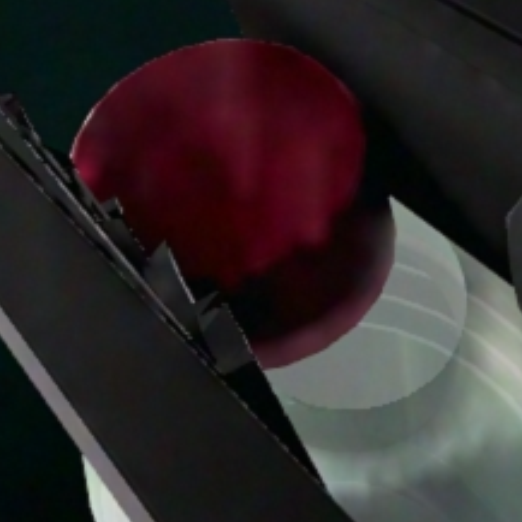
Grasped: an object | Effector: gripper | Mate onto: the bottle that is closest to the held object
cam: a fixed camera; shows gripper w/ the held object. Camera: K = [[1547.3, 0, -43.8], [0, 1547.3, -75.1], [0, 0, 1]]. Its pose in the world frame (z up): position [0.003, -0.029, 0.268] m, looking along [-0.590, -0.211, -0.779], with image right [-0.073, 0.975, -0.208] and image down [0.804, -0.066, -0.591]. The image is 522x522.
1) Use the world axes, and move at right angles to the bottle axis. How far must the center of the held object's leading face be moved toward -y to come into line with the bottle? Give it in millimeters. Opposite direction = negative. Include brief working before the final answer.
Move to the right ≈ 7.6 mm, along [-0.03, 1.00, 0.00]
Move further from the camera ≈ 0.0 mm, along [-1.00, -0.03, 0.00]
y: 7.6 × 1.0 + 0.0 × -0.03 = 7.6 mm
Answer: -7.6
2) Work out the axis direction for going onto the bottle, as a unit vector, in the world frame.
[0.00, 0.00, -1.00]
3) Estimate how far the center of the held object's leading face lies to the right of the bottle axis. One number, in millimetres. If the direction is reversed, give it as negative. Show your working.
Leading end at (248, 247), bottle at (339, 289)
Gap along the axis ≈ 9.8 mm
Pushed straight on, it lands at (255, 293)
Its miss has a component of 84.6 px to the left
Scale that way ≈ 11.17 px/mm
Offset = 84.6 / 11.17 = 7.6 mm
Answer: -7.6
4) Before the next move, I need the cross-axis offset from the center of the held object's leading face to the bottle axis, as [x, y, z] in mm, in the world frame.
[-0.2, 7.6, 0.0]
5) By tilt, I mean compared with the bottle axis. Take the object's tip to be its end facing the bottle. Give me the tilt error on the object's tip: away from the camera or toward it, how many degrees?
Toward the camera, 10°
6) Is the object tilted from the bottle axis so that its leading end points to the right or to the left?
Right
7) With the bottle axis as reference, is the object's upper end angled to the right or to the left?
Left
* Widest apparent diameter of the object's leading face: 294 px
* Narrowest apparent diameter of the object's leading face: 244 px
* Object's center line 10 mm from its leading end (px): (223, 179)
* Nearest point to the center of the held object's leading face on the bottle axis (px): (337, 243)
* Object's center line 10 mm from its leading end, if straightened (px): (241, 195)
